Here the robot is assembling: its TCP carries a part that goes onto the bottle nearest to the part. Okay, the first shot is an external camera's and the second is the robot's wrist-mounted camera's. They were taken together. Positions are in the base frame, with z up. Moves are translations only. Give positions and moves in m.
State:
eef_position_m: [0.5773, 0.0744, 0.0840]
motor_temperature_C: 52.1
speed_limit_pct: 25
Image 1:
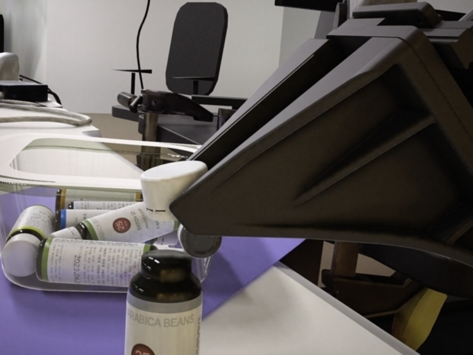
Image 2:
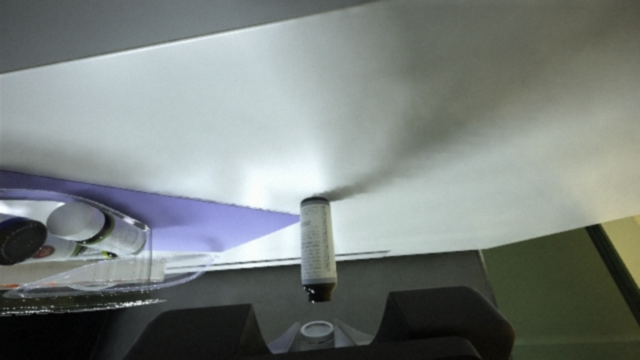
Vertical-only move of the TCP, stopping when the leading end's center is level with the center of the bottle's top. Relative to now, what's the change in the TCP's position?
[0.0000, 0.0000, -0.0146]

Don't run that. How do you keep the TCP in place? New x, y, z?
[0.5773, 0.0744, 0.0840]
